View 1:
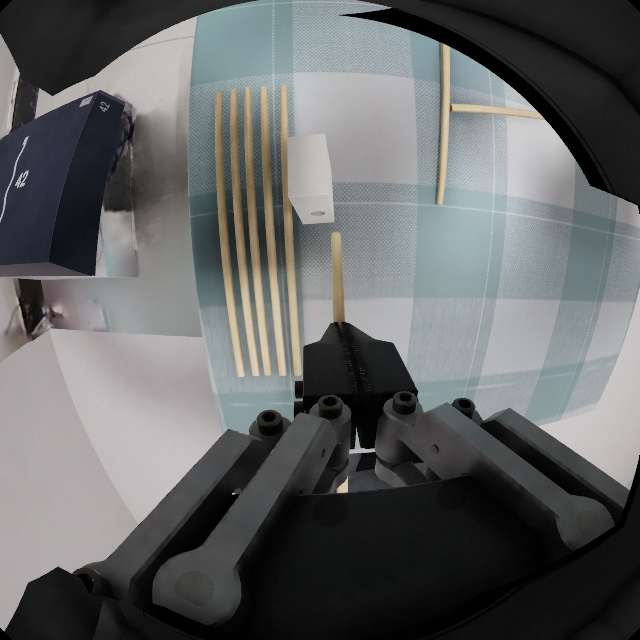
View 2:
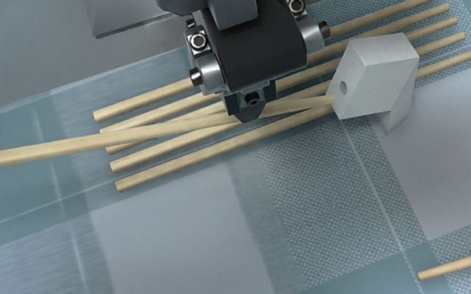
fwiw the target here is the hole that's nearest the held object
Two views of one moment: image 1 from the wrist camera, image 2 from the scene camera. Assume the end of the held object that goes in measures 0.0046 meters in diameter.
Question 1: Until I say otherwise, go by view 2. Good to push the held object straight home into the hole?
No. Move the held object 3.9 mm toward the top of the picture and 7.7 mm further from the camera. Then slide it straight in.
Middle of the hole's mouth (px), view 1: (318, 213)
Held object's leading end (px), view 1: (335, 232)
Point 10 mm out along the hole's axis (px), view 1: (318, 234)
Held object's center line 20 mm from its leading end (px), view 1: (337, 278)
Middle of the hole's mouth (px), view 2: (343, 88)
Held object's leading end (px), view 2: (333, 98)
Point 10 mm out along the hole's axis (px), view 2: (324, 91)
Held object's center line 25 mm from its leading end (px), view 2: (283, 107)
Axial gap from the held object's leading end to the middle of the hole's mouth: 10.7 mm
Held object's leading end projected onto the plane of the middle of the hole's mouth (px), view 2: (353, 95)
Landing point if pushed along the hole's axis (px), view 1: (334, 209)
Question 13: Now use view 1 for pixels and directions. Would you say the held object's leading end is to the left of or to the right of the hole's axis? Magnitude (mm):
7.4 mm right
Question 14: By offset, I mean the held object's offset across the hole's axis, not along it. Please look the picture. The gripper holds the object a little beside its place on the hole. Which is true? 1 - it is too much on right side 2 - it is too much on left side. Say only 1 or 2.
1
